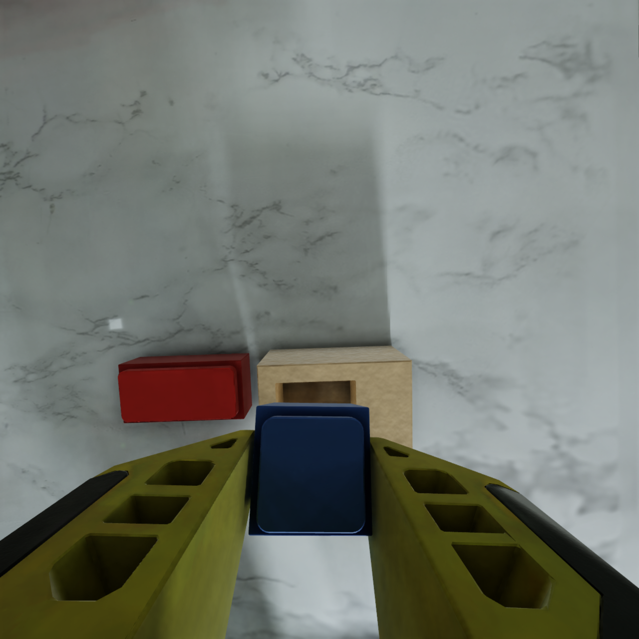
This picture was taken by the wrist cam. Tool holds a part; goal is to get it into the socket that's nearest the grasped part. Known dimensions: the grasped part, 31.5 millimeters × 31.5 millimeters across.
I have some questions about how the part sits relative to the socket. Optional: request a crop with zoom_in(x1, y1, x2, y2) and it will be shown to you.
zoom_in(140, 319, 460, 639)
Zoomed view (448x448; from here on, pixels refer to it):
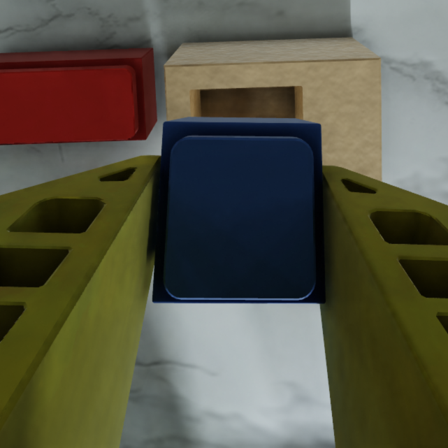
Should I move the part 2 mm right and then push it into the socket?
No. Tilt the part's rear end 19.0 degrees farther from the camera, pivoting on its leading end. Turn it 3.0 degrees counterclockwise, as seen from its rear end. Then make that move, and guide it straight in.
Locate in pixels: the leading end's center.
(241, 176)
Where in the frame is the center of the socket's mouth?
(247, 142)
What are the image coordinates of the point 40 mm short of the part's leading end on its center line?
(240, 211)
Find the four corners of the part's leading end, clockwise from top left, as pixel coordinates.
(187, 116), (296, 118), (298, 239), (181, 238)
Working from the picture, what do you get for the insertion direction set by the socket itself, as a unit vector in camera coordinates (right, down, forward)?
[0.00, -0.09, 1.00]
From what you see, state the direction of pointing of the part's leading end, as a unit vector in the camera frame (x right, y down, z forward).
[-0.02, 0.24, 0.97]
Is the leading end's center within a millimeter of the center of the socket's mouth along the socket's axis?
no
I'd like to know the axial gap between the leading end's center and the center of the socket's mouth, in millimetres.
21 mm
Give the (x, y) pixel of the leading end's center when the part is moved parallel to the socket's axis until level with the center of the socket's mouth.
(242, 144)
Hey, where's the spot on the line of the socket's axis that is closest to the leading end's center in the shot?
(247, 174)
